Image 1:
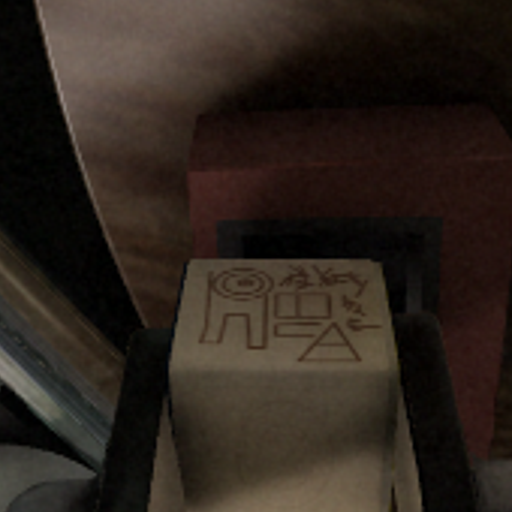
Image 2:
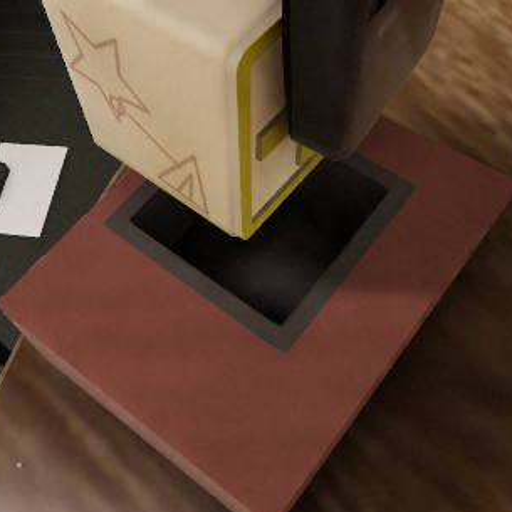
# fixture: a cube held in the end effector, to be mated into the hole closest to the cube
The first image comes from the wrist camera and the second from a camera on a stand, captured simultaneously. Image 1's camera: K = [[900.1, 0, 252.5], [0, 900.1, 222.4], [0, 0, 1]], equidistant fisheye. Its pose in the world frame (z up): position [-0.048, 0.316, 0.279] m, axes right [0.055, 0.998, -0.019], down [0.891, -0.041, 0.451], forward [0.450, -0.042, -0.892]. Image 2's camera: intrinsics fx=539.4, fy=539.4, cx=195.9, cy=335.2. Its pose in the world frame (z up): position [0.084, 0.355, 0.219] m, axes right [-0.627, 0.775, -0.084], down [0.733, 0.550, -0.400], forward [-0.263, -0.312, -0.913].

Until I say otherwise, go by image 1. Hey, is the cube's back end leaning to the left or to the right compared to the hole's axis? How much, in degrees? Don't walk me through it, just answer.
Left, 0.4 degrees
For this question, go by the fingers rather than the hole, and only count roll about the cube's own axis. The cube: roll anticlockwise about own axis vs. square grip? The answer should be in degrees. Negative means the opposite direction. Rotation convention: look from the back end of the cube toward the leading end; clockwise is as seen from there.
-2.1
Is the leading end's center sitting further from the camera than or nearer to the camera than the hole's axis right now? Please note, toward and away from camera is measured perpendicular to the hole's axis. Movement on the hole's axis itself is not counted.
Nearer
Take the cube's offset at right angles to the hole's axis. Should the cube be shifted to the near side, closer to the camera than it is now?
No
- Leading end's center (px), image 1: (284, 335)
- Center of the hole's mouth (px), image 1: (331, 312)
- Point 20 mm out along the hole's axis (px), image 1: (338, 380)
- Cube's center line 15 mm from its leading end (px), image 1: (284, 389)
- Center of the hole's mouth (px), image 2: (258, 205)
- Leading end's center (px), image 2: (225, 130)
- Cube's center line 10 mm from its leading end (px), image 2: (222, 75)
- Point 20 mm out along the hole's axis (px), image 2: (261, 111)
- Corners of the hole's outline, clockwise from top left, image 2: (239, 106), (393, 186), (280, 326), (124, 223)
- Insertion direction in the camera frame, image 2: [0.08, 0.40, 0.91]
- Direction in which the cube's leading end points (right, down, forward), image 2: [0.08, 0.42, 0.91]
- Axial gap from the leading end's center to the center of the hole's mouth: 1.00 cm
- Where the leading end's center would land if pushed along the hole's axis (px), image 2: (227, 173)
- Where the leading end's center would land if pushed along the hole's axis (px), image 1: (284, 303)
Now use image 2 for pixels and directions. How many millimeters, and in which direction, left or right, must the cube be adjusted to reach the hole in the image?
5.2 mm, right
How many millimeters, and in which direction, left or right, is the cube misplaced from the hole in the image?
5.2 mm, left
